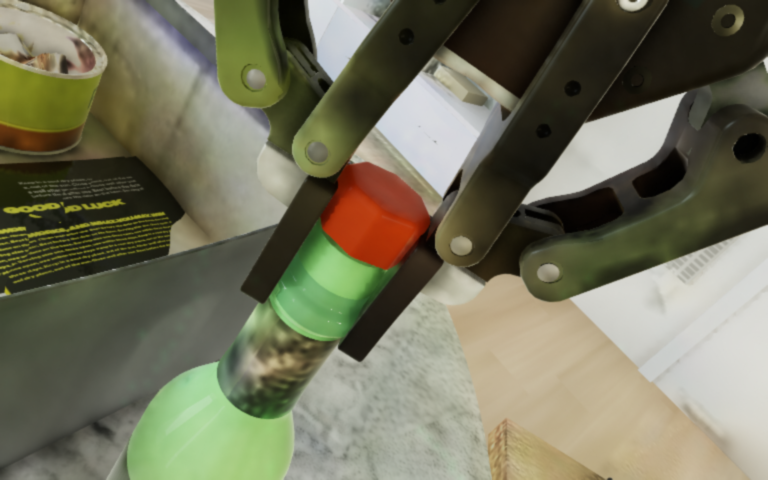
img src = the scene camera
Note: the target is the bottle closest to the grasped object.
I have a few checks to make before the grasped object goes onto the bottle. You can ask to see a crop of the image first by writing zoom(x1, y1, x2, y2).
zoom(290, 170, 440, 320)
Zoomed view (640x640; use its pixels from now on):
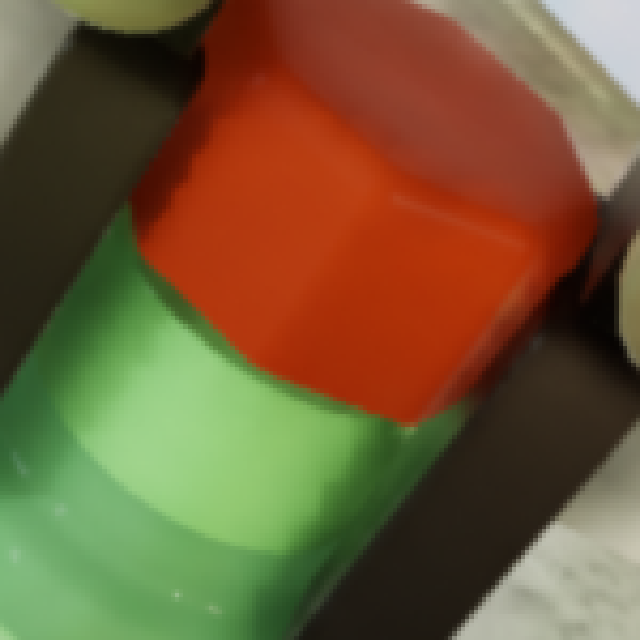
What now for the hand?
Move the grasped object 0.24 cm farther from the camera. Then guide it straight on.
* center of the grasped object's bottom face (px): [305, 270]
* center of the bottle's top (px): [286, 284]
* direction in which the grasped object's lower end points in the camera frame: [-0.52, 0.72, 0.46]
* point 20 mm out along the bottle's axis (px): [468, 19]
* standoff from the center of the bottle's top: 0.28 cm
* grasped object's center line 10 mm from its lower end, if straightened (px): [396, 138]
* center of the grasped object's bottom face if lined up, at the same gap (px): [310, 249]
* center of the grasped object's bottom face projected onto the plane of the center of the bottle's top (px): [281, 305]
